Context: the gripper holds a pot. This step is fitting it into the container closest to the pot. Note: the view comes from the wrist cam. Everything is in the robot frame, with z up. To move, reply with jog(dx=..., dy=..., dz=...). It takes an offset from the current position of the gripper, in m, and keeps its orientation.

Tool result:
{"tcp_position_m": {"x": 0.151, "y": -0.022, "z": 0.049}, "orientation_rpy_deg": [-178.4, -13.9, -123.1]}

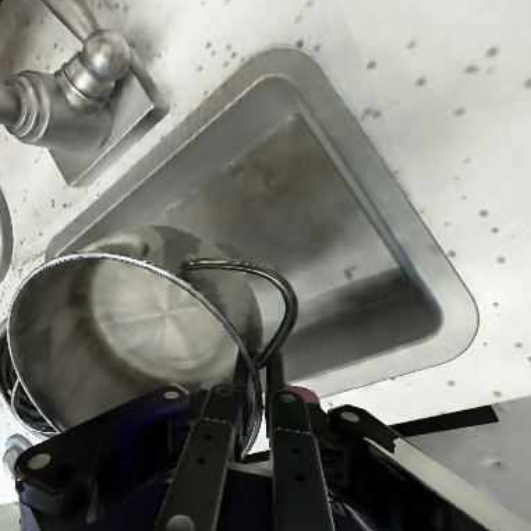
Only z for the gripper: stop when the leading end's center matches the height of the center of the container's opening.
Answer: jog(dx=0.000, dy=0.000, dz=-0.028)
